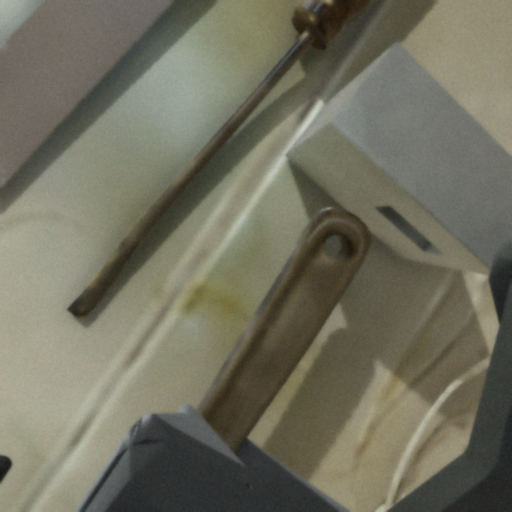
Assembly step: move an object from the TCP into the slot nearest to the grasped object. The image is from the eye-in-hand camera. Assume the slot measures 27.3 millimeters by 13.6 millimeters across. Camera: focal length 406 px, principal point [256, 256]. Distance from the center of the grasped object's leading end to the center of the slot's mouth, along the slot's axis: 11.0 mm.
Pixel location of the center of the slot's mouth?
[408, 230]
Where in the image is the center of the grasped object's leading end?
[352, 215]
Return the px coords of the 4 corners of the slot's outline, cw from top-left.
[373, 206], [390, 205], [444, 255], [424, 251]
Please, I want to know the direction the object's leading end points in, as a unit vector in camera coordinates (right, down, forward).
[0.54, -0.84, -0.01]
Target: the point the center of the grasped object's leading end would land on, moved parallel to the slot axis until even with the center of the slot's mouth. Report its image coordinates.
[372, 190]
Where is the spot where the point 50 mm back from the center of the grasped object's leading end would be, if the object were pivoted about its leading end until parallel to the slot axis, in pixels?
[260, 328]
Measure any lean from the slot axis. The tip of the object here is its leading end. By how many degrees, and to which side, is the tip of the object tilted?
6° to the left
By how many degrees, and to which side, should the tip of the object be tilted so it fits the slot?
6° to the right
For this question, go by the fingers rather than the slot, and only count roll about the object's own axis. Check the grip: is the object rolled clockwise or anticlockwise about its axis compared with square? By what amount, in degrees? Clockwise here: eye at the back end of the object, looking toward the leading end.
Clockwise, 1°
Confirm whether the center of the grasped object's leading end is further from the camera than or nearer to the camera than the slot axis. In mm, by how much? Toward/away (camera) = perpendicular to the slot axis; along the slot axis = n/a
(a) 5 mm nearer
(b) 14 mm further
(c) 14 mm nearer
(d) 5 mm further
c
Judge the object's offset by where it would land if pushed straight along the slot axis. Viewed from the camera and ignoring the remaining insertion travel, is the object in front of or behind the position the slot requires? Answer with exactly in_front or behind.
in_front
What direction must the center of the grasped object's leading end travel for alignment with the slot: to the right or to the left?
Right
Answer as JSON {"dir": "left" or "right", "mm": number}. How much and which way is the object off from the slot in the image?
{"dir": "left", "mm": 19}
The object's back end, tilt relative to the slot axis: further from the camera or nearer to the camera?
Further
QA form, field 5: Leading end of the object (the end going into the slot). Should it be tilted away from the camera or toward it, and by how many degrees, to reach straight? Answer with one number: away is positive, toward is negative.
3°
